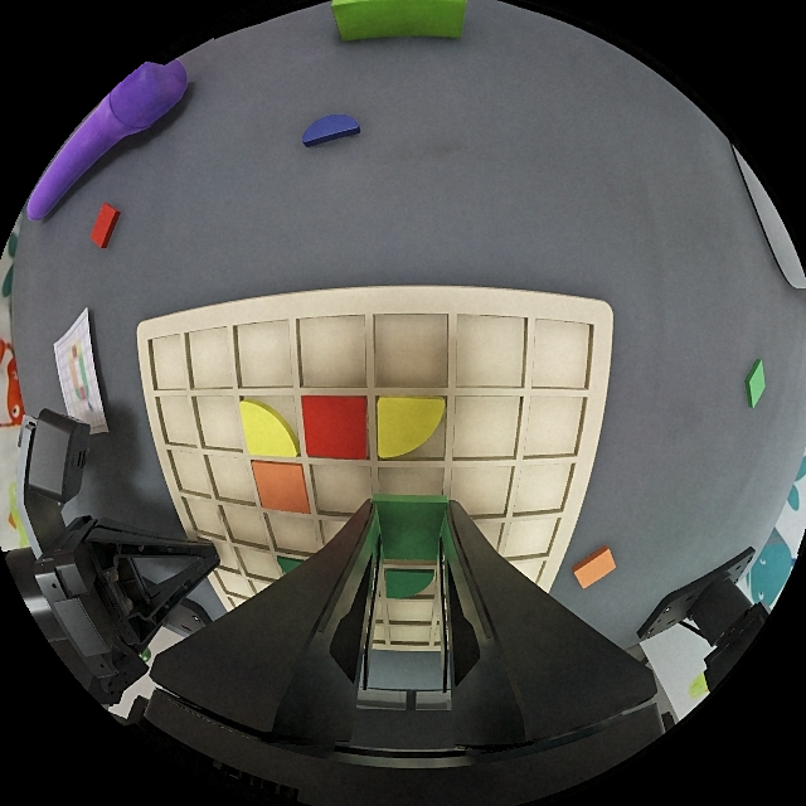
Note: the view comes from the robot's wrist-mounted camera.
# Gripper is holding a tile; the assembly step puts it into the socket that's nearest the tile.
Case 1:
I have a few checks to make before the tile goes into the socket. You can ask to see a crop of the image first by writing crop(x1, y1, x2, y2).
crop(340, 410, 510, 580)
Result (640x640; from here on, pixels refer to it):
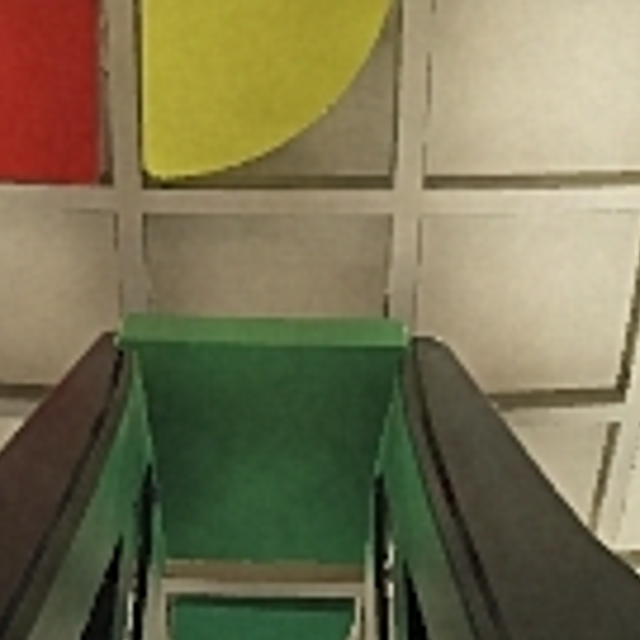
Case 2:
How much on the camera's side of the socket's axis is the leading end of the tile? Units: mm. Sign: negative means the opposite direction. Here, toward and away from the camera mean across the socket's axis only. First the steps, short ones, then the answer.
Leading end at (260, 431), socket at (267, 319)
Gap along the axis ≈ 23.0 mm
Pushed straight in, it lands at (267, 301)
Its miss has a component of 17.9 px towards the camera
Scale that way ≈ 7.47 px/mm
Offset = 17.9 / 7.47 = 2.4 mm
Answer: 2.4
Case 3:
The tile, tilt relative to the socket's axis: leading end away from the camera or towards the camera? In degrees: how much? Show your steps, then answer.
Leading end at (260, 431)
10 mm back along its center line: (258, 496)
If it were straight, that would be at (257, 502)
The difference has a component of 5.6 px towards the camera
At about 8.36 px/mm, that's 5.6 / 8.36 = 0.7 mm
Its rear end leans asin(0.7 / 10) = 4° that way, so its leading end points away from the camera
Answer: 4 deg away
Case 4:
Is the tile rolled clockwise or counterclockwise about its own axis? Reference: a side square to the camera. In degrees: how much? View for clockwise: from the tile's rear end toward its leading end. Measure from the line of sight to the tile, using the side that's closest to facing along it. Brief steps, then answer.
Across its leading end, its midline runs from (125, 425) to (396, 432)
Square to the camera, that would run from (125, 424) to (396, 432)
So it's rolled about 0°
Answer: 0 deg
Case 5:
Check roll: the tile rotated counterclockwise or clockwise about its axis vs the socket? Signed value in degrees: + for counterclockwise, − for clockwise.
-1
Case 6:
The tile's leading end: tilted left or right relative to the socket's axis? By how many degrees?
1 deg left
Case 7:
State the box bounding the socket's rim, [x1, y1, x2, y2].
[143, 213, 392, 412]
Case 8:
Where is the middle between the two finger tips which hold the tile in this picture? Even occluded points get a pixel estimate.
(261, 394)
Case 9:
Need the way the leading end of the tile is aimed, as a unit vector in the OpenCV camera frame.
[0.04, -0.20, 0.98]
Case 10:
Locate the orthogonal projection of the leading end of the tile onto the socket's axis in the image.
(261, 450)
